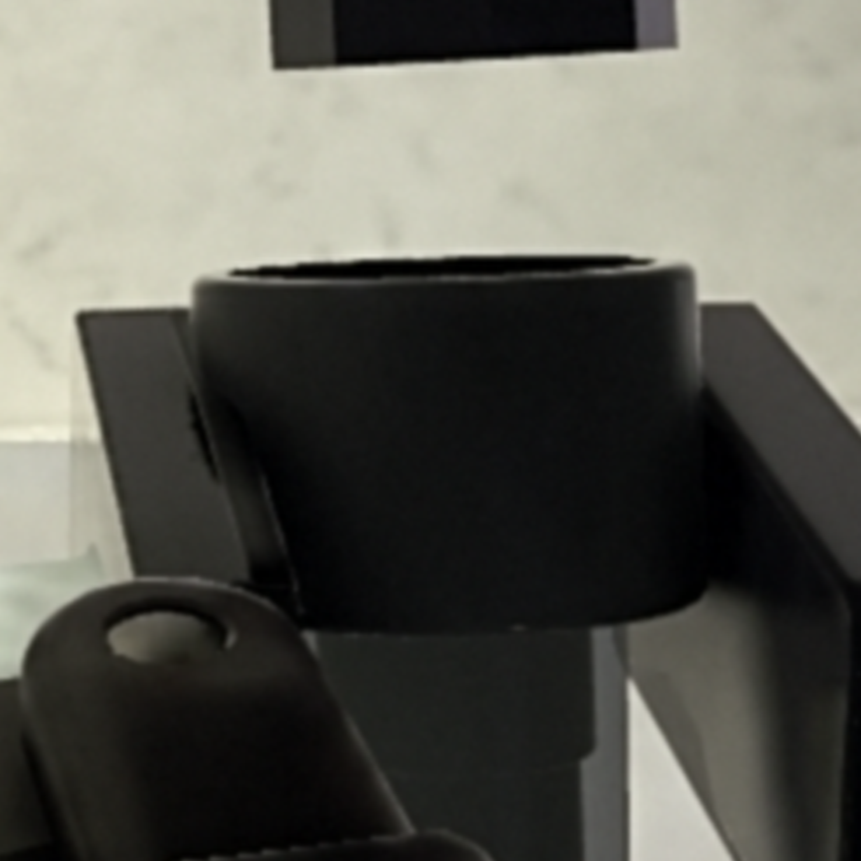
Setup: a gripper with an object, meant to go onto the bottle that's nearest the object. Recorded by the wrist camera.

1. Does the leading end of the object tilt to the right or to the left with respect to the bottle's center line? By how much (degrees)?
Right, 0.9 degrees
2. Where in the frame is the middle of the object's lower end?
[439, 266]
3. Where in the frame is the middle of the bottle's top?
[471, 60]
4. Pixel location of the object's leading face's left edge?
[190, 274]
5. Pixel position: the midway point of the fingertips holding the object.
[396, 463]
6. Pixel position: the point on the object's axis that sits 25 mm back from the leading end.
[458, 749]
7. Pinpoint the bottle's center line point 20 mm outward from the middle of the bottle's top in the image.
[492, 445]
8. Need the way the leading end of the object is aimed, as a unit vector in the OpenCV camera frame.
[-0.04, -1.00, 0.01]
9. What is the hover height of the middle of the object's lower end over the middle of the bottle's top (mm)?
10.6 mm
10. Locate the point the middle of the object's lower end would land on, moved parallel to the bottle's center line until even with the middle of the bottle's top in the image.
[428, 62]
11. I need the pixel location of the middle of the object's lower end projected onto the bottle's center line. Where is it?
[482, 264]
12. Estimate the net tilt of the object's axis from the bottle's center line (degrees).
1.6 degrees
